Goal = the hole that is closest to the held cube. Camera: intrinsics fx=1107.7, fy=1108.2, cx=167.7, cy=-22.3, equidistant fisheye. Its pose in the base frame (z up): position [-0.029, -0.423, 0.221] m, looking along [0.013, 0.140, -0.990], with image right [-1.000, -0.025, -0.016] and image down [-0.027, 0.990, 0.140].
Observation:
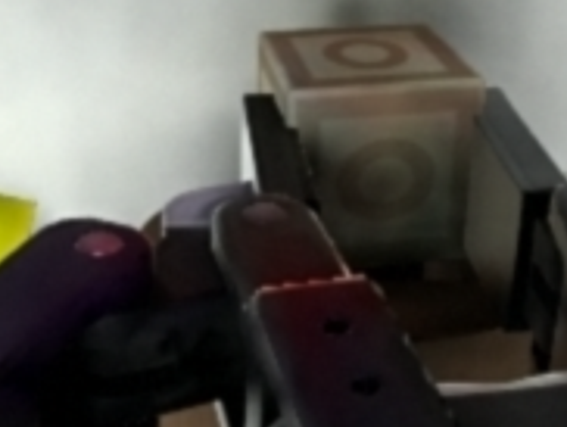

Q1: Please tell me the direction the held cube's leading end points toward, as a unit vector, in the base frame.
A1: [-0.05, 0.99, -0.11]
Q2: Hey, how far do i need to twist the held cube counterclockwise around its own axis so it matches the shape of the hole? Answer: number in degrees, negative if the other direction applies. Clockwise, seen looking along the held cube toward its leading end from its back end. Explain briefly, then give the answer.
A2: Across its leading end, its midline runs from (269, 231) to (444, 217)
Matched to the hole, that would run from (268, 226) to (447, 222)
So it's rolled about 7° counterclockwise
=> -7
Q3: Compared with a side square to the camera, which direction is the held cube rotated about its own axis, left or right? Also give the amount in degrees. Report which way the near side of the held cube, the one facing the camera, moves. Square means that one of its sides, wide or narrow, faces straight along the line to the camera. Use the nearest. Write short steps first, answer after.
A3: Across its leading end, its midline runs from (269, 231) to (444, 217)
Square to the camera, that would run from (268, 221) to (448, 227)
So it's rolled about 15° right
=> right, 15°
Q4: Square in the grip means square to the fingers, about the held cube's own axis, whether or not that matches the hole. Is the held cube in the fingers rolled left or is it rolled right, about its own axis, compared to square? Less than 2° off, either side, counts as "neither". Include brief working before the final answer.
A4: Across its leading end, its midline runs from (269, 231) to (444, 217)
Square in the fingers, that would run from (268, 228) to (446, 220)
So it's rolled about 4° right
=> right
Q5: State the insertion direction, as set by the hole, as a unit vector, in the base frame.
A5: [0.00, 1.00, 0.00]
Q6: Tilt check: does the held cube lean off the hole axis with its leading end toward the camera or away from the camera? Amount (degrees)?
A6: away, 7°
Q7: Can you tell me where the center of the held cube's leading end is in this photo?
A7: (358, 225)
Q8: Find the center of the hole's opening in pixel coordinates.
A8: (354, 242)
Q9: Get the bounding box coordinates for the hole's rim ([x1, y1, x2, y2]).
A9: [257, 209, 464, 279]
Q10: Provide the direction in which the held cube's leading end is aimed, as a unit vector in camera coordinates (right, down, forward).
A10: [0.02, 0.97, 0.25]
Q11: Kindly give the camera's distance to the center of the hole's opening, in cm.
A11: 18.1 cm
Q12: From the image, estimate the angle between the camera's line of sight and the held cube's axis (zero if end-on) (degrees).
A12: 63°
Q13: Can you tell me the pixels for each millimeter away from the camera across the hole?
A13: 2.2
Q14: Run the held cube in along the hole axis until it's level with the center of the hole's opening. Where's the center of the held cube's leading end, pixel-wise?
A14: (357, 243)
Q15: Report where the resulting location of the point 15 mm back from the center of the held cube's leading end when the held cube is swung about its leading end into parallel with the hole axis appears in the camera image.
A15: (365, 135)
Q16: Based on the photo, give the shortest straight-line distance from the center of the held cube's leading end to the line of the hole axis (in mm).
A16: 0.6 mm
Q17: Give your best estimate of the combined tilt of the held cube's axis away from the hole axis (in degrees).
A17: 7°
